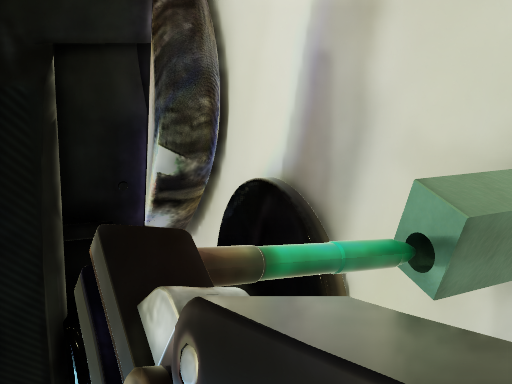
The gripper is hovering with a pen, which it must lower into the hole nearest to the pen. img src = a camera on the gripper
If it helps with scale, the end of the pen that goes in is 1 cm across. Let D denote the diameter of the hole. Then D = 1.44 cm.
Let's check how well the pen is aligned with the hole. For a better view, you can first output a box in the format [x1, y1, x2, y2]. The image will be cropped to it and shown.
[320, 180, 470, 330]
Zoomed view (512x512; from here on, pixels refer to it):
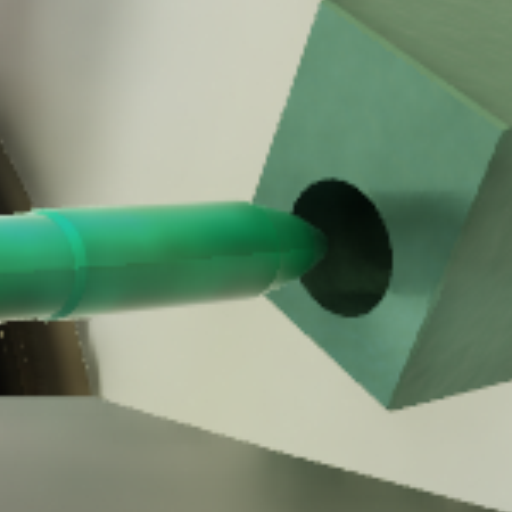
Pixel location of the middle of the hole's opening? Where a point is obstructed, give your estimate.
(338, 247)
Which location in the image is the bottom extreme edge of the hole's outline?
(355, 317)
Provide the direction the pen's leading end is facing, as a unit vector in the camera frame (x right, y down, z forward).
[0.78, 0.03, 0.63]
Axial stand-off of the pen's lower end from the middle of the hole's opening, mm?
1.2 mm
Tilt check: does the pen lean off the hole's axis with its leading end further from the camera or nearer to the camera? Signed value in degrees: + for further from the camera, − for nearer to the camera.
13.4
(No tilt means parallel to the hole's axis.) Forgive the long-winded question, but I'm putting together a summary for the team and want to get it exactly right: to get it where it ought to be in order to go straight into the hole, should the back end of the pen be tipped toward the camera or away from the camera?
Away
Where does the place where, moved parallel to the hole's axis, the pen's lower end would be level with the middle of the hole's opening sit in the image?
(325, 242)
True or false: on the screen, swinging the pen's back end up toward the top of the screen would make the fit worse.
True
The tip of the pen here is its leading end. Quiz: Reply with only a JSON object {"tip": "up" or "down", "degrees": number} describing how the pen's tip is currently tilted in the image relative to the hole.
{"tip": "down", "degrees": 3.6}
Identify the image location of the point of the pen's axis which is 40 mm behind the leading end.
(58, 263)
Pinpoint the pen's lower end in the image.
(316, 244)
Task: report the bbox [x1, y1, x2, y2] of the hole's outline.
[288, 178, 392, 317]
